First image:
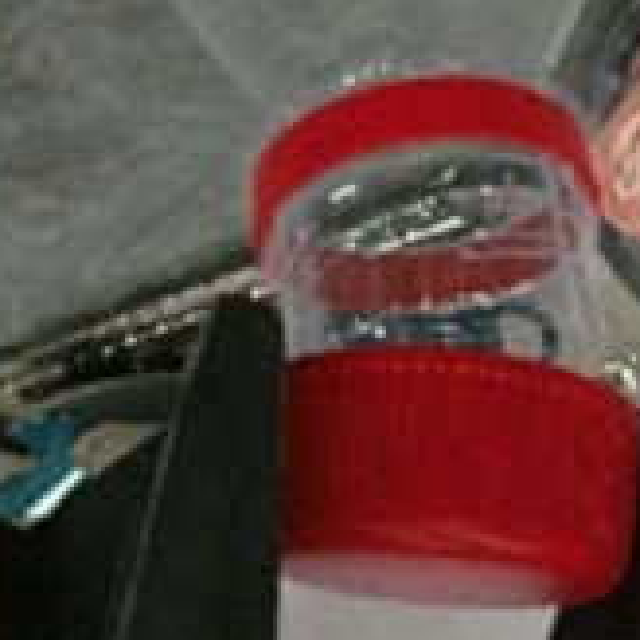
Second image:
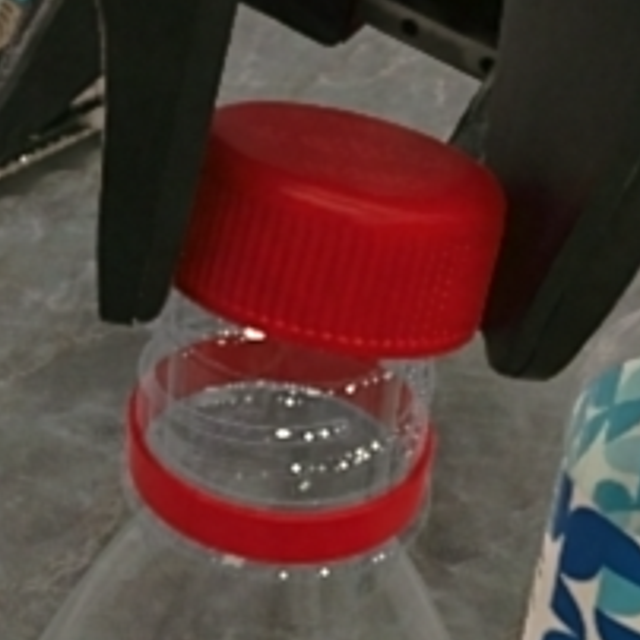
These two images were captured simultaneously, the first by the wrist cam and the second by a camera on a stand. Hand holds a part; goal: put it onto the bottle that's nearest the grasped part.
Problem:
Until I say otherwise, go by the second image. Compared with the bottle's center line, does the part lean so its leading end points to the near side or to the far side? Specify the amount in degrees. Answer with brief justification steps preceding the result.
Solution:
If it were straight, the part would be seen about 58° from end-on
It's seen about 69° from end-on
Its tail end leans 69 - 58 = 11° to the far side, so its leading end points to the near side
Final answer: 11° to the near side
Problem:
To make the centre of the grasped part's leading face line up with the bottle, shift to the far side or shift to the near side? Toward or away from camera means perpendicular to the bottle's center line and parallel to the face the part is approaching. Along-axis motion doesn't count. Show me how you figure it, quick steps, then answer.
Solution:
The second image: leading end at (314, 283), bottle at (290, 312)
The first image: leading end at (445, 411), bottle at (449, 369)
Let g be the gap along the axis, d the offset away from the second image's camera, and s the offset to the right in the second image
s ≈ 1.8 mm
In the second image it looks 2.7 mm out along the axis: 0.84 g + 0.55 d = 2.7
In the first image it looks -0.7 mm across the axis (right is positive): -0.59 d - 0.8 s = -0.7
Solving: g = 4.0 mm, d = -1.3 mm
Final answer: far side
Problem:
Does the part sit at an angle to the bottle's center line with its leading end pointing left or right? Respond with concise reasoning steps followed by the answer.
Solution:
Leading end at (314, 283)
10 mm back along its center line: (340, 177)
If it were straight, that would be at (325, 183)
The difference has a component of 15.4 px right
At about 12.0 px/mm, that's 15.4 / 12.0 = 1.3 mm
Its tail end leans asin(1.3 / 10) = 7° that way, so its leading end points left
Final answer: left
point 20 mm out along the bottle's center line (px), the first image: (487, 627)
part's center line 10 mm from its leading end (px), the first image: (435, 545)
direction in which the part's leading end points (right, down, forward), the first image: [0.09, -0.96, 0.26]
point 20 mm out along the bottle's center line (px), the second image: (310, 112)
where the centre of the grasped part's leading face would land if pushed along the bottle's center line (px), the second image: (310, 322)
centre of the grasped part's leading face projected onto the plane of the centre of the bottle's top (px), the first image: (438, 360)
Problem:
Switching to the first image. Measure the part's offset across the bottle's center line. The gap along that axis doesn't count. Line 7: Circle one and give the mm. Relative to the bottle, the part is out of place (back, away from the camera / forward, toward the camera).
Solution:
Forward, toward the camera, 2.1 mm
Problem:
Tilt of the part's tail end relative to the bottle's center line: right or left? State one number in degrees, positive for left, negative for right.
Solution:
12
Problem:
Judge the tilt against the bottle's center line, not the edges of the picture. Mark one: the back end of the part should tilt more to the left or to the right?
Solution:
right
